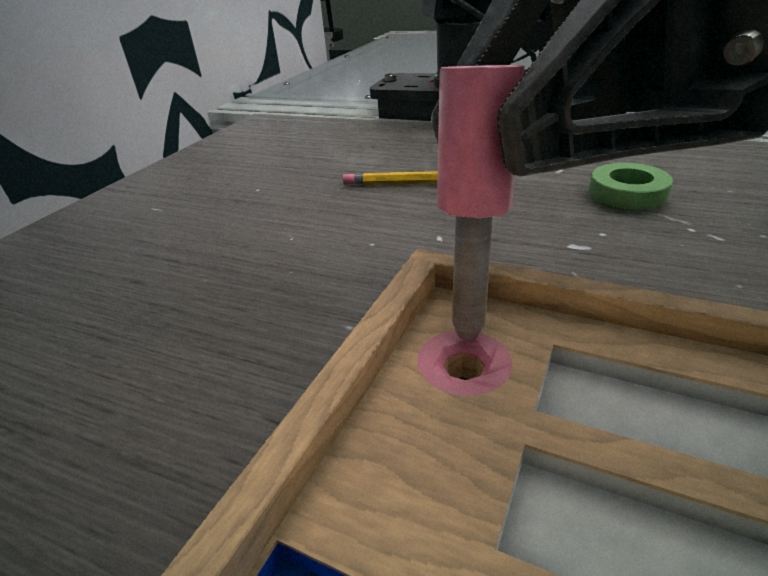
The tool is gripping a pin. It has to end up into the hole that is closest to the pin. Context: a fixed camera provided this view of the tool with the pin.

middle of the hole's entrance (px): (464, 360)
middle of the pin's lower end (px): (467, 335)
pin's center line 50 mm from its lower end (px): (479, 120)
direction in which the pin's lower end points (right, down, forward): [0.03, 0.91, 0.42]
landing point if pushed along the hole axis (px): (467, 341)
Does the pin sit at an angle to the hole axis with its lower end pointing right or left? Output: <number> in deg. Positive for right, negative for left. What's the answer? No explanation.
-1
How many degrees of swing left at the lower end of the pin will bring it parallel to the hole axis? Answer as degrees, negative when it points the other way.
-1
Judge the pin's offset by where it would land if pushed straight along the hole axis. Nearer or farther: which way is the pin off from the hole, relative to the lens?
Farther
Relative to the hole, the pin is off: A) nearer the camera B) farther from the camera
B
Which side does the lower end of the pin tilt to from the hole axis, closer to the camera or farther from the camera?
closer
